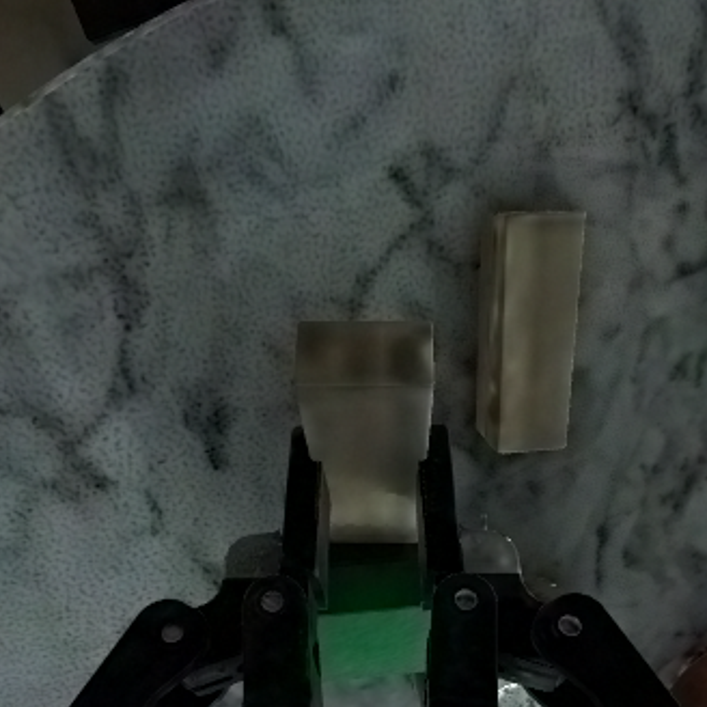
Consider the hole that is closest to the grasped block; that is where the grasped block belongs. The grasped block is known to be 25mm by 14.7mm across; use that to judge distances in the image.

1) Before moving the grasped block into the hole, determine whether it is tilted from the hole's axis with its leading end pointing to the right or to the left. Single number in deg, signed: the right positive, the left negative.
3
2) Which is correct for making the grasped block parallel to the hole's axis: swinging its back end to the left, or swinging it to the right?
Right
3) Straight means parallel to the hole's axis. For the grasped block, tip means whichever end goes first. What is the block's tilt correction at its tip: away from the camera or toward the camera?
The tip needs 9° toward the camera.
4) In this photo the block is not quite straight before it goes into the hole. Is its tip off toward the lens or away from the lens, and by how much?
Away from the lens, 9°
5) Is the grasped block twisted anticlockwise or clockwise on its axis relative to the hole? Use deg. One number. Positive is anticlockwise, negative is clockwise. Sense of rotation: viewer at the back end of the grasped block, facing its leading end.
-8
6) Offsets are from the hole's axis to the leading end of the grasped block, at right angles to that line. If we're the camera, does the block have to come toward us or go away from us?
toward us
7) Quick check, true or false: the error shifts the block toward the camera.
False
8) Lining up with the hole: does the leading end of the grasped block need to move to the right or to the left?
Left
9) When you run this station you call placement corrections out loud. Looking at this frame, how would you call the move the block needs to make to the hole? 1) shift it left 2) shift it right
1
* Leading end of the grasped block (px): (374, 519)
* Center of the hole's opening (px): (367, 531)
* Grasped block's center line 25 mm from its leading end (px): (371, 479)
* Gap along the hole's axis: 1.9 mm
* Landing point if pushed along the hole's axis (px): (374, 522)
